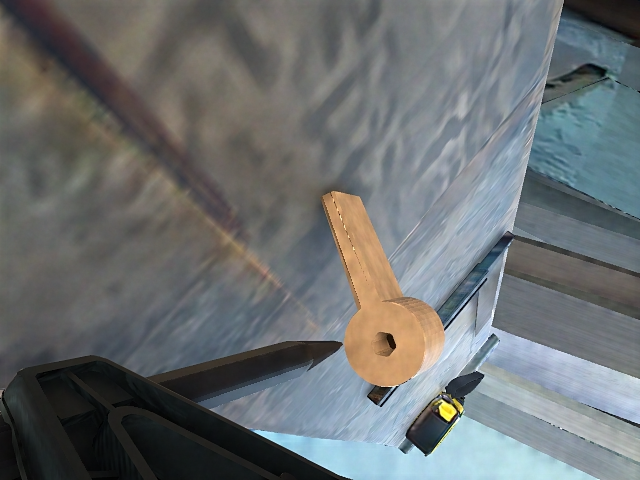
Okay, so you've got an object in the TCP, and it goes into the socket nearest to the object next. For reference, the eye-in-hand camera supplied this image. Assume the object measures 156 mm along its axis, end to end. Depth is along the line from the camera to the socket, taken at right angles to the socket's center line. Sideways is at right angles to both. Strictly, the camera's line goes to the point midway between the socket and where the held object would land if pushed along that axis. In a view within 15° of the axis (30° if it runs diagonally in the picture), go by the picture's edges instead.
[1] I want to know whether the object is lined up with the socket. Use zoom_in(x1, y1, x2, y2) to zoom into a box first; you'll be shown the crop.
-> zoom_in(290, 290, 440, 440)
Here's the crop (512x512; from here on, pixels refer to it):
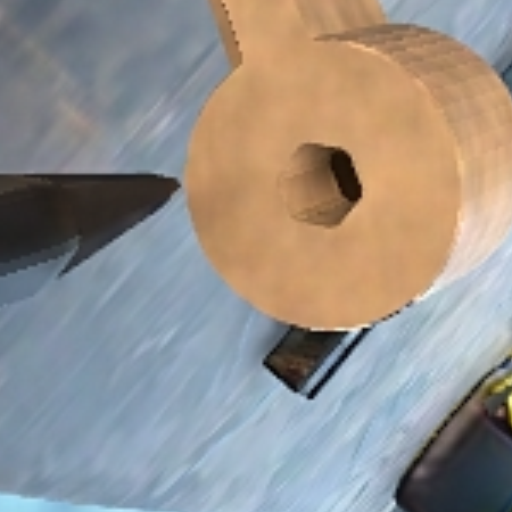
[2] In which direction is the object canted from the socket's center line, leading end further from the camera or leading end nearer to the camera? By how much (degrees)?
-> Nearer, 3.8 degrees
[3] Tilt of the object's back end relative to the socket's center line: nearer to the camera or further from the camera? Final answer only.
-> Further
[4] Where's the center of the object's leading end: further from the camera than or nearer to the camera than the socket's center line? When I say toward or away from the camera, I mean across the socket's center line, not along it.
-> Further
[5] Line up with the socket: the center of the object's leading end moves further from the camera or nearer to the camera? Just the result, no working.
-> Nearer
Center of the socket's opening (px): [319, 185]
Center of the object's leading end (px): [173, 184]
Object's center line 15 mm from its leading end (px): [69, 217]
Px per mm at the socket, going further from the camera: 13.7
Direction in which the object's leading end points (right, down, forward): [0.45, 0.00, 0.90]
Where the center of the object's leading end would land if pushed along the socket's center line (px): [232, 166]
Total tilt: 3.8 degrees
